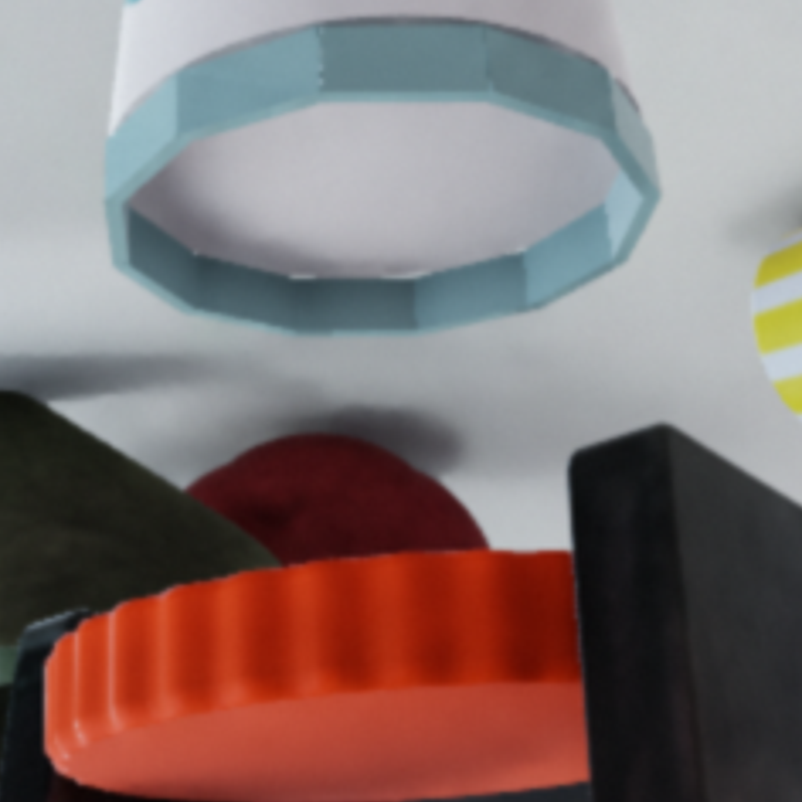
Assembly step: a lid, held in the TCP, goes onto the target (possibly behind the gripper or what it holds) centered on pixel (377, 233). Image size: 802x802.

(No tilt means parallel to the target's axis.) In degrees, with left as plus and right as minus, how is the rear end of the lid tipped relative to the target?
-2°
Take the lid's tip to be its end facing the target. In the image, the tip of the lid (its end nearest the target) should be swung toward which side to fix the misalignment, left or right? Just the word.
right
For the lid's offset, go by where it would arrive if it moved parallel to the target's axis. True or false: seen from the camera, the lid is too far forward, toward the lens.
False
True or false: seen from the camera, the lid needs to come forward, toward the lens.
True
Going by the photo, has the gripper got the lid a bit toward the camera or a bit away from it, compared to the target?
A bit away from the camera, 1 mm.
